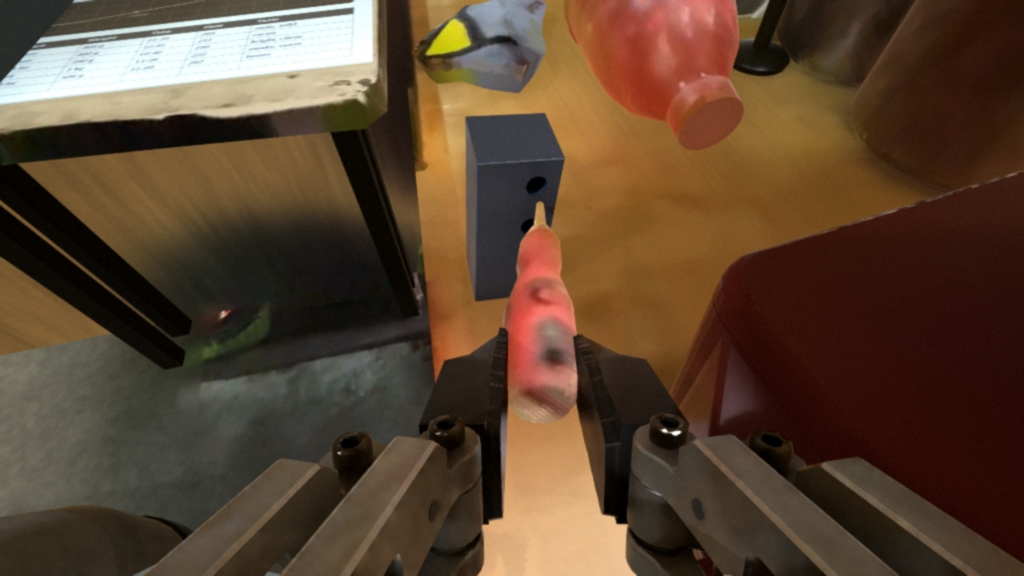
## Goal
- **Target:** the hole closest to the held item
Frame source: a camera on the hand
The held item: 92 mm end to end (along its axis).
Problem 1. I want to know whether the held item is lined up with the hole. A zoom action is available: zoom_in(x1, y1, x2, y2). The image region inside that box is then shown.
zoom_in(490, 150, 630, 290)
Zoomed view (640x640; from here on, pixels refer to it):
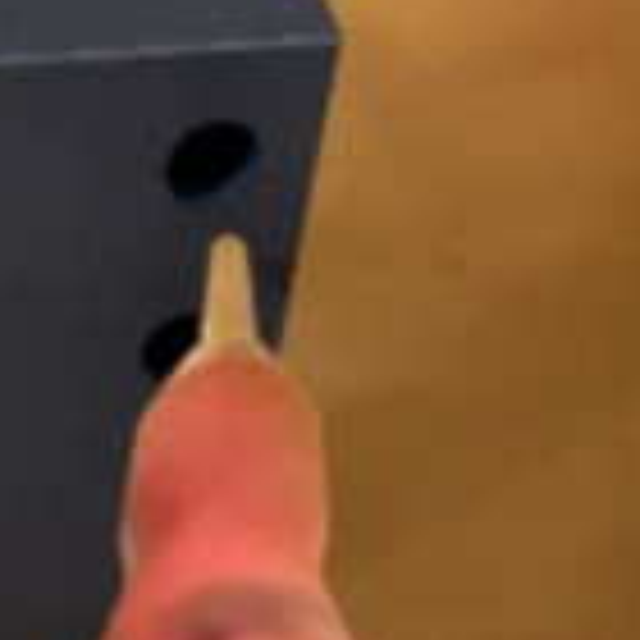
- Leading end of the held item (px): (228, 252)
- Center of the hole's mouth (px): (214, 165)
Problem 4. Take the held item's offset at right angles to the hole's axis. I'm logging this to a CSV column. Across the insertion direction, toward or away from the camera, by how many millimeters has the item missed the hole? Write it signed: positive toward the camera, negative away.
-7
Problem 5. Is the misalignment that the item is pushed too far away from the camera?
Yes
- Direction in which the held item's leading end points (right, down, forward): [0.03, -0.71, 0.71]
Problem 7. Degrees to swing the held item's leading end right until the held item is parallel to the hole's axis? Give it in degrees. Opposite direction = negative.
-10
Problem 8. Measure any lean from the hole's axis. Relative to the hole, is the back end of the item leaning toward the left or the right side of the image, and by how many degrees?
Toward the left side, 10 degrees
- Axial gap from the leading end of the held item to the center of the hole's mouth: 3 mm
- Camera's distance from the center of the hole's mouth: 18.0 cm
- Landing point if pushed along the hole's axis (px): (220, 229)
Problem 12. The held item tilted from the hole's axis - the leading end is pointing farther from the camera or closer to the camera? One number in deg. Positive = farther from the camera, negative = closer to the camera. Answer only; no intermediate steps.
12
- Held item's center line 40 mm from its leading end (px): (236, 560)
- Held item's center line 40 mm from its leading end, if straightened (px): (353, 603)
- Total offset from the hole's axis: 7 mm
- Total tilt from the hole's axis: 16 degrees
